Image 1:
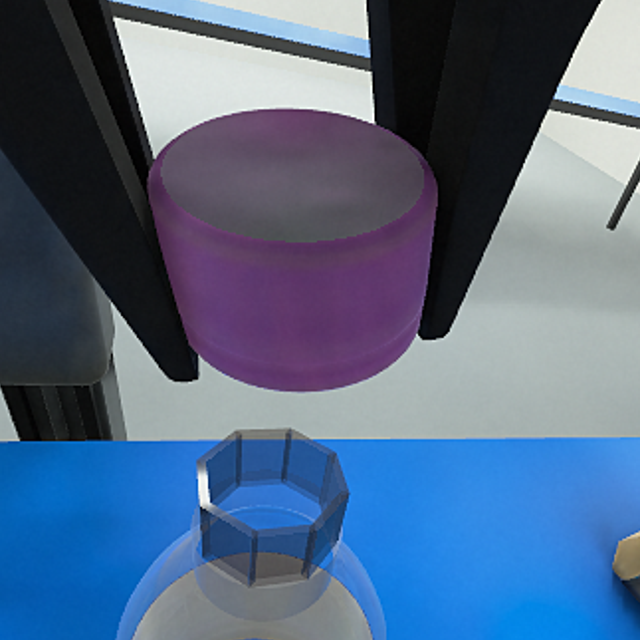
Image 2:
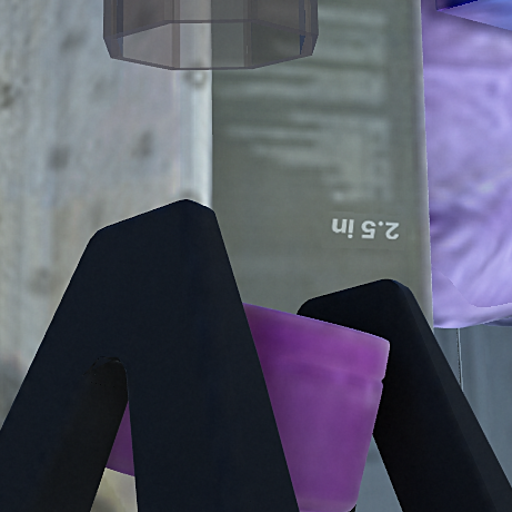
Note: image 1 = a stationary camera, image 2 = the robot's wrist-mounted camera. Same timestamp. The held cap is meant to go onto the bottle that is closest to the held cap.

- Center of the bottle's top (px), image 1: (273,476)
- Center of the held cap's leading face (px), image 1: (302,305)
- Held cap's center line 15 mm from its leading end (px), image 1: (297,186)
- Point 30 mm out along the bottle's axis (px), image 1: (290,305)
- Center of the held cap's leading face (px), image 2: (248,311)
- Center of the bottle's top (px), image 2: (211,46)
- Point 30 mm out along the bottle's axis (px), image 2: (214,327)
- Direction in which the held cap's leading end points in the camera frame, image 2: [0.20, -0.93, 0.31]
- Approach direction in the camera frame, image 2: [-0.03, -0.96, 0.29]
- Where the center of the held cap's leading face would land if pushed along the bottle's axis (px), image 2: (243,45)
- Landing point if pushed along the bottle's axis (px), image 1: (284,463)
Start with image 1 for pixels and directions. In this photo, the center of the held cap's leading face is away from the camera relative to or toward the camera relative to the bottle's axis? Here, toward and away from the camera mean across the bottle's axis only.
Away
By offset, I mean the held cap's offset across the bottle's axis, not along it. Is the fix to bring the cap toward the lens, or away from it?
Toward the lens, 3.3 mm.
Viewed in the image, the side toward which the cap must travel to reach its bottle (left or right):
Left
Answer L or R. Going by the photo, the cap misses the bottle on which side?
R
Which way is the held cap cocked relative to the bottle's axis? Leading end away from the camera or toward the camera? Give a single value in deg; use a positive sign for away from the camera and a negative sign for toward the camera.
11.1
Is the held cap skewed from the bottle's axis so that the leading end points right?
Yes
